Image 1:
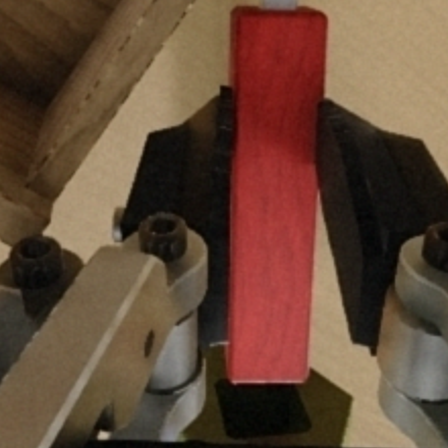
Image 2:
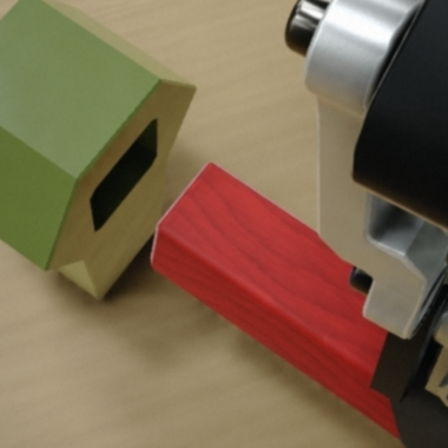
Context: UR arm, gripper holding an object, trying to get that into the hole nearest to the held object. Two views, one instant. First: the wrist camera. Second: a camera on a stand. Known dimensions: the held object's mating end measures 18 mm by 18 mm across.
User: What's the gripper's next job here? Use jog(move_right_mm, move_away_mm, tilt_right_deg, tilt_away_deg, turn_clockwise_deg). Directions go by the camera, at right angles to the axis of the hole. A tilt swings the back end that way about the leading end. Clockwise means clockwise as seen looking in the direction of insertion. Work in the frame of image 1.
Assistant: jog(-0.1, 0.1, 1, -1, -6)
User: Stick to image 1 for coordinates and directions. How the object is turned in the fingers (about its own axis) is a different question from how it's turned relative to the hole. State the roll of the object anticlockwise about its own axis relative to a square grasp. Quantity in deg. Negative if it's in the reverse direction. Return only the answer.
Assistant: +5
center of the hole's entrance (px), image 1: [261, 404]
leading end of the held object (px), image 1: [263, 361]
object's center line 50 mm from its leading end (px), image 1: [271, 158]
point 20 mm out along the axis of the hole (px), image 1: [265, 331]
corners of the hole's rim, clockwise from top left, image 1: [213, 379], [290, 373], [314, 431], [227, 440]
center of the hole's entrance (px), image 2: [125, 176]
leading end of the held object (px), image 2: [177, 211]
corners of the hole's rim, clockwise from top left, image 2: [157, 113], [157, 158], [95, 235], [89, 196]
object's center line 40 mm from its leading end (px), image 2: [358, 335]
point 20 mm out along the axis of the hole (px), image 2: [212, 235]
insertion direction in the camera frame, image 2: [-0.81, -0.55, 0.18]
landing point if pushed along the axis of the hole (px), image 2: [125, 176]
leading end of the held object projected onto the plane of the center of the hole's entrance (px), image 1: [261, 404]
